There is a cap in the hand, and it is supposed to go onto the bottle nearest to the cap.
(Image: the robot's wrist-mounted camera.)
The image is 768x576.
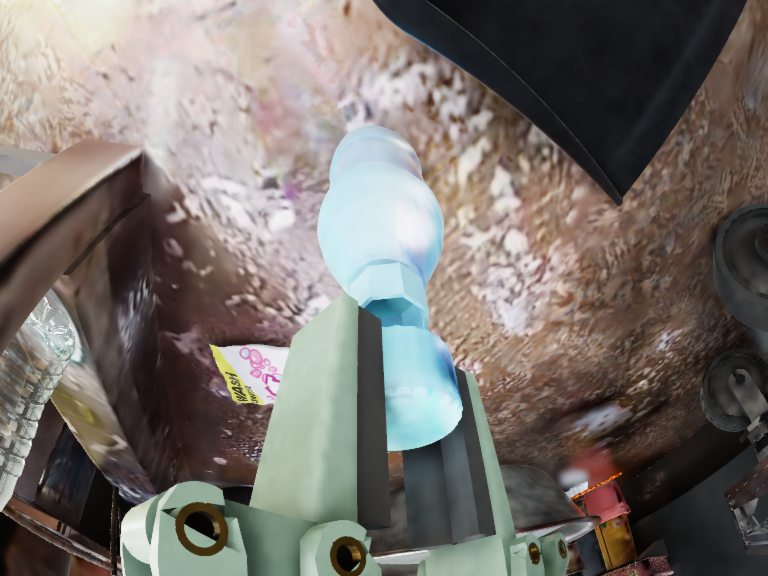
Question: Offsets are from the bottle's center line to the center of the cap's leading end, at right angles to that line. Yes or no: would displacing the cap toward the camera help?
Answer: No
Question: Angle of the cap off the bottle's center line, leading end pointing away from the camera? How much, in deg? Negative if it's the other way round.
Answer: -1
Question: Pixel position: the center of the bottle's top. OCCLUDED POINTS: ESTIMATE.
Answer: (390, 324)
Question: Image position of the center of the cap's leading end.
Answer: (394, 364)
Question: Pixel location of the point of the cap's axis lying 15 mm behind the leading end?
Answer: (399, 410)
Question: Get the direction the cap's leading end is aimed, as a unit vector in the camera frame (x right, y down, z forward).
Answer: [-0.06, -0.64, 0.77]
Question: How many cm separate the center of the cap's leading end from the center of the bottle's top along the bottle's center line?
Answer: 1.87 cm
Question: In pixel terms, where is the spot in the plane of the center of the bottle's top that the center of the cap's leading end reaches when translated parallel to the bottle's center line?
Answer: (389, 318)
